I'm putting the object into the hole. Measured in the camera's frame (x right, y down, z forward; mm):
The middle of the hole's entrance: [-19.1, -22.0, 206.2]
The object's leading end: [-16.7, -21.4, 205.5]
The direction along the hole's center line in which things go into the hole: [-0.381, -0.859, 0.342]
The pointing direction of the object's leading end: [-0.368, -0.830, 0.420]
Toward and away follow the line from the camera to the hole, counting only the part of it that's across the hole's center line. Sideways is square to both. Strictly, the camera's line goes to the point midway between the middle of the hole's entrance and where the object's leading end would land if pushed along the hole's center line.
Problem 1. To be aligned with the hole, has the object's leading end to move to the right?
No

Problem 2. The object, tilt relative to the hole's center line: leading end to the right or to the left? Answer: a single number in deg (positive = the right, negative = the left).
0

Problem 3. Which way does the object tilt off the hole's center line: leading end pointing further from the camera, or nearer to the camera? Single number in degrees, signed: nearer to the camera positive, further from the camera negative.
-5
